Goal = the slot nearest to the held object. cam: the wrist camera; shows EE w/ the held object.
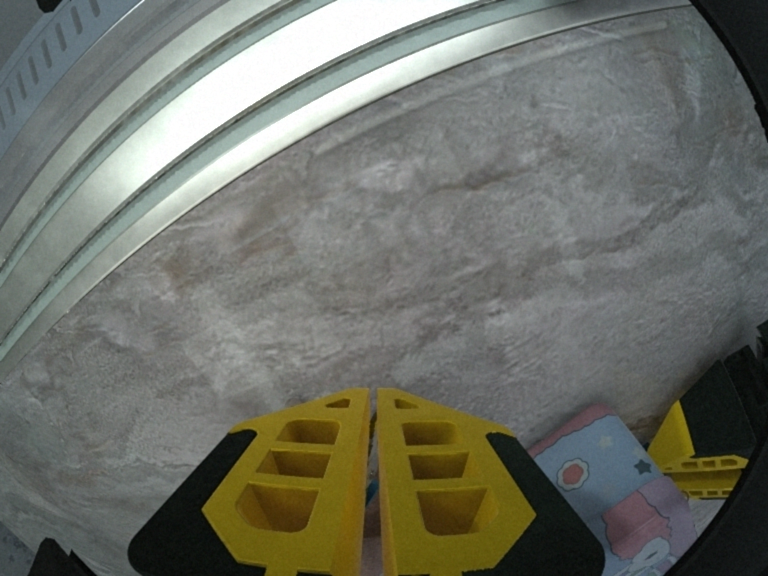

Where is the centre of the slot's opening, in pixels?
[363, 500]
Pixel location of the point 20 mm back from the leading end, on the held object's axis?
[372, 442]
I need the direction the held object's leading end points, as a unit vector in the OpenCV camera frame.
[-0.11, 0.92, 0.37]
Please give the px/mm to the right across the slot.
3.0
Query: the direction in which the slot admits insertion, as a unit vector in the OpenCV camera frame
[-0.13, 0.93, 0.34]
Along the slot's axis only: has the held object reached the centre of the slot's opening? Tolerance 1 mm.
no
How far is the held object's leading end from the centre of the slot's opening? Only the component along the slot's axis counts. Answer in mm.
5.9 mm
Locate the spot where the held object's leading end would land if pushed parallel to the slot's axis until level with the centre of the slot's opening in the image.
[365, 493]
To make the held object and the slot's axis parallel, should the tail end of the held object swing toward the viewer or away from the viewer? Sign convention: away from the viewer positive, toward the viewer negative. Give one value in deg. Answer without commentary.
+1
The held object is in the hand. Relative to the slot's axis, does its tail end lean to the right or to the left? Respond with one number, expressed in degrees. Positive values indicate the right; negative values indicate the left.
-1
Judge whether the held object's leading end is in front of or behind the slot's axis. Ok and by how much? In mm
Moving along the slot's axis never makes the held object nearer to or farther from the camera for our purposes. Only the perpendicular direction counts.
3.0 mm behind
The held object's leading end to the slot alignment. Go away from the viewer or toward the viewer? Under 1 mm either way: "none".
toward
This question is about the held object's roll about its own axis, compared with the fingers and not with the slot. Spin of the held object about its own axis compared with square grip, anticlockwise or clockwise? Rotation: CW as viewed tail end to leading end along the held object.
clockwise
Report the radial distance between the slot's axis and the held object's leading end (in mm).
3.0
